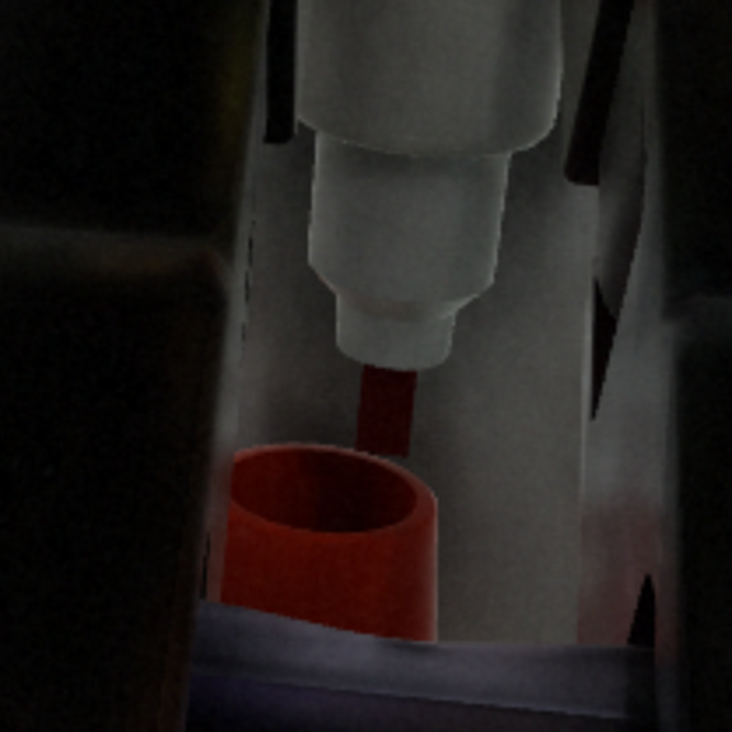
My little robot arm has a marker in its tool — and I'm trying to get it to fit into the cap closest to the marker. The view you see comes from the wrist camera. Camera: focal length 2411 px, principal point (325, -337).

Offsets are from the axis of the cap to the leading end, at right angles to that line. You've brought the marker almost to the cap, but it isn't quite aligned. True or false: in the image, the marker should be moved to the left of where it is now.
True
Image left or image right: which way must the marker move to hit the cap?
Image left
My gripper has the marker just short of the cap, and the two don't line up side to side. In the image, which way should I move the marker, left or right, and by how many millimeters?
Left, 3 mm
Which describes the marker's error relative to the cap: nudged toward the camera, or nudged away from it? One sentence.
It's nudged toward the camera.
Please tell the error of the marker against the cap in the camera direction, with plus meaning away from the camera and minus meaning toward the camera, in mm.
-5 mm
